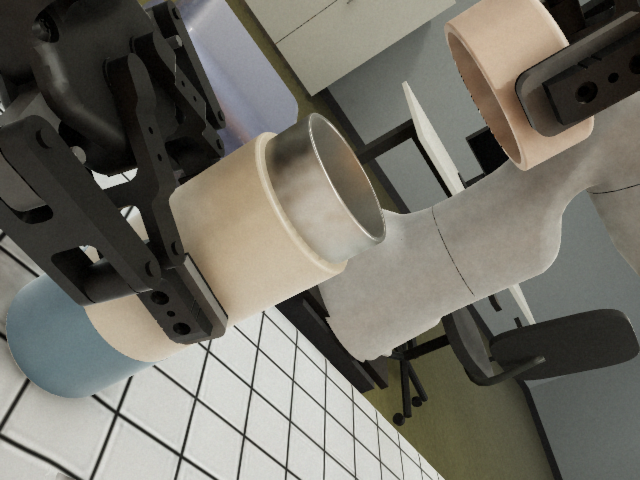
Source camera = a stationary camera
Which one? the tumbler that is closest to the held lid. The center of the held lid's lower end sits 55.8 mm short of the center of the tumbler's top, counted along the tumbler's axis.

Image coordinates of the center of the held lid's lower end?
[483, 99]

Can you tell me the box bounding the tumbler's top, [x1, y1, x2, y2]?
[309, 111, 386, 241]

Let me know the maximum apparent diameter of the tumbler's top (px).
147 px

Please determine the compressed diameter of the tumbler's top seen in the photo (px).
36 px

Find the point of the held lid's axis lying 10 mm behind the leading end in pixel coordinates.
[507, 85]

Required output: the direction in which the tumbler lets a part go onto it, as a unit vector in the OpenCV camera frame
[-0.83, 0.44, 0.35]

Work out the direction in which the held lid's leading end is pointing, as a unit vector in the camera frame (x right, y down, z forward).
[-0.84, 0.47, 0.26]

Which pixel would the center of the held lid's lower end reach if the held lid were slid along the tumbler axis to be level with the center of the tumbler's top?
[359, 169]

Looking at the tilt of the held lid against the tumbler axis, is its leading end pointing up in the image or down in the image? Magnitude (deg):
down, 1°

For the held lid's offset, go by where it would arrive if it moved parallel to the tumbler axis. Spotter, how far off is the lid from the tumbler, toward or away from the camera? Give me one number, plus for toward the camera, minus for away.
-19.7 mm

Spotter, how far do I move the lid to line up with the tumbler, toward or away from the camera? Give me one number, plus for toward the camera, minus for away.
+19.7 mm

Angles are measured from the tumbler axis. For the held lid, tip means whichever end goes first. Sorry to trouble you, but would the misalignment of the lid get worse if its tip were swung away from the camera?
No

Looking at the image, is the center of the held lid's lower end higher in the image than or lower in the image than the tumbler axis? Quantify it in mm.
higher, 0.6 mm
